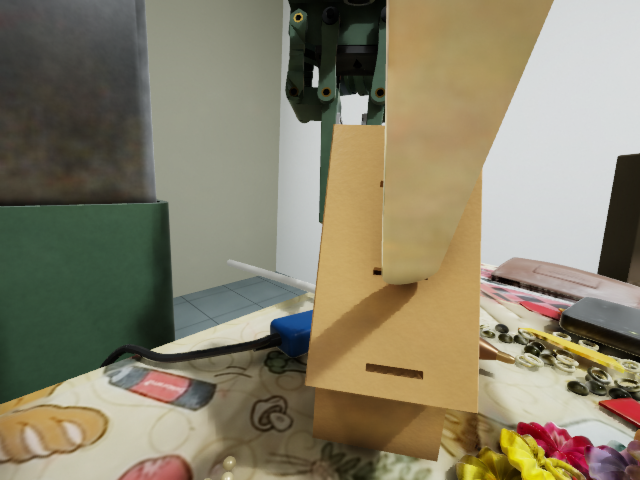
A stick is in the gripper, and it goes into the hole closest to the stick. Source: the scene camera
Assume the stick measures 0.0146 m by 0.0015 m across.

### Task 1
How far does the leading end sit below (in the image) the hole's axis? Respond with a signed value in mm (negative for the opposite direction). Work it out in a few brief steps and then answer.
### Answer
Leading end at (407, 281), hole at (400, 273)
Gap along the axis ≈ 0.2 mm
Pushed straight in, it lands at (407, 281)
Its miss has a component of 7.8 px toward the bottom of the picture
Scale that way ≈ 3.54 px/mm
Offset = 7.8 / 3.54 = 2.2 mm
=> 2.2
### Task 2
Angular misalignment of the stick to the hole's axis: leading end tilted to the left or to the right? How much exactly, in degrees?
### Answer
Right, 3°
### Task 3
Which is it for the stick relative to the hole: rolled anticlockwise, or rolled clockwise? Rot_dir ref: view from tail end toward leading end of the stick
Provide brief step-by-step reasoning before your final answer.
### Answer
Across its leading end, its midline runs from (391, 283) to (423, 278)
Matched to the hole, that would run from (391, 279) to (424, 282)
So it's rolled about 15° anticlockwise
=> Anticlockwise
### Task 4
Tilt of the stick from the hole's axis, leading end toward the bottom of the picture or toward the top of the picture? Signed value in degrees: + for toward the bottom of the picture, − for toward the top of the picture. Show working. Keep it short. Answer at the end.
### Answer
Leading end at (407, 281)
50 mm back along its center line: (436, 148)
If it were straight, that would be at (474, 263)
The difference has a component of 122.5 px toward the top of the picture
At about 7.56 px/mm, that's 122.5 / 7.56 = 16.2 mm
Its tail end leans asin(16.2 / 50) = 19° that way, so its leading end points toward the bottom of the picture
=> 19
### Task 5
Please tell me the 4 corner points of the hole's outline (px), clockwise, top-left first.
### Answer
(373, 267), (428, 272), (427, 280), (373, 274)
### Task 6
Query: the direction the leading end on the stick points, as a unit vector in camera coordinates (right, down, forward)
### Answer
[0.18, 0.49, 0.86]
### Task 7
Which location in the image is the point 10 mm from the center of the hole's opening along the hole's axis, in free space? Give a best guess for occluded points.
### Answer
(405, 270)
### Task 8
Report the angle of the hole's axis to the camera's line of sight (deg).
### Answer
8°
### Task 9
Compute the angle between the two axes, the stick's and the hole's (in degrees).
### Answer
19°
